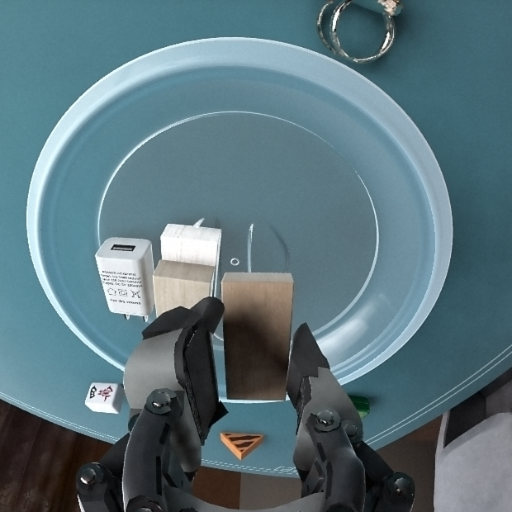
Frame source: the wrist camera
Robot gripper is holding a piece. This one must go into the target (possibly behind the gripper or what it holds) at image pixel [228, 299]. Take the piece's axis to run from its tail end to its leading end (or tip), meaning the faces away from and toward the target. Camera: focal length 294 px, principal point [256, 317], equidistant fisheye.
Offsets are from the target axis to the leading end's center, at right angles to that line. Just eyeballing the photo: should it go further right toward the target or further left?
It should go further left.

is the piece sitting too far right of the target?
yes

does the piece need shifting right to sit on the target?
no

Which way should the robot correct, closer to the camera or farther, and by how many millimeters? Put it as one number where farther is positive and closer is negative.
-5 mm

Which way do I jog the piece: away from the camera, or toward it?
toward

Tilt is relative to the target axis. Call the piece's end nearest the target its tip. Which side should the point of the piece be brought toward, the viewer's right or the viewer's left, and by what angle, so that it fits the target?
The viewer's left, 2°

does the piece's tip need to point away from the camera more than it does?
no
